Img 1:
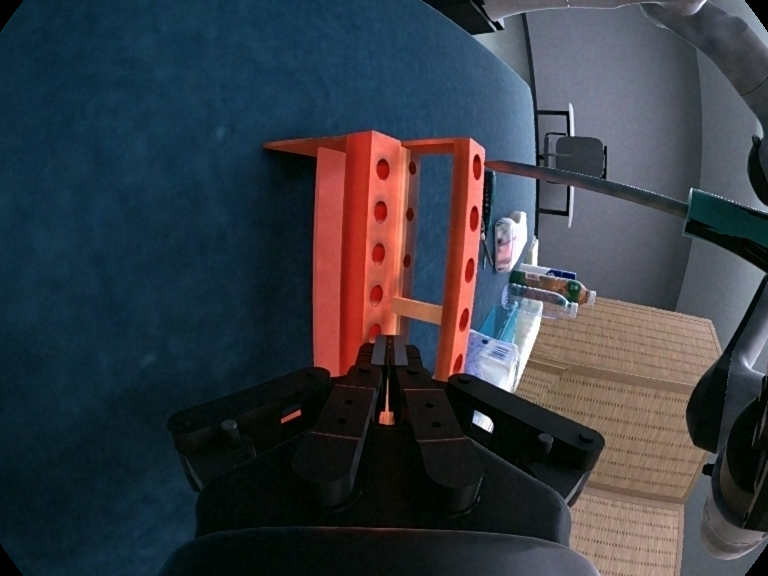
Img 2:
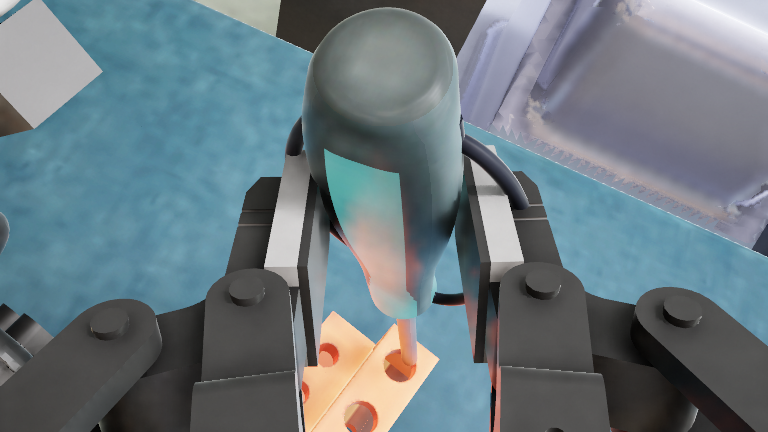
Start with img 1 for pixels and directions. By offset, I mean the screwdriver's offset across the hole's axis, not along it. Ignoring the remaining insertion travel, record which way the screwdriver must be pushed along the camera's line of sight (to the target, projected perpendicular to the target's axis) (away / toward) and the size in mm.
Toward, 2.8 mm
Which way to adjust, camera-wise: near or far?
Near.
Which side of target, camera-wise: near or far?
Far.
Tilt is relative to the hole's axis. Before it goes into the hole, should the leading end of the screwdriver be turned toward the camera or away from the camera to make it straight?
toward
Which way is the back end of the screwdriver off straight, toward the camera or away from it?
Toward the camera, by 13.8°.
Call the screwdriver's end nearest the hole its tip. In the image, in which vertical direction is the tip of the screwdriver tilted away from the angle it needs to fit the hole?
Up
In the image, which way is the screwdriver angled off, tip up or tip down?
Tip up
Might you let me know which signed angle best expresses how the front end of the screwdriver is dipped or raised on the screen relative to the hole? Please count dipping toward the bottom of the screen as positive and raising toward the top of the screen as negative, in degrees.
-5.8°
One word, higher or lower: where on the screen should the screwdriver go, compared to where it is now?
lower
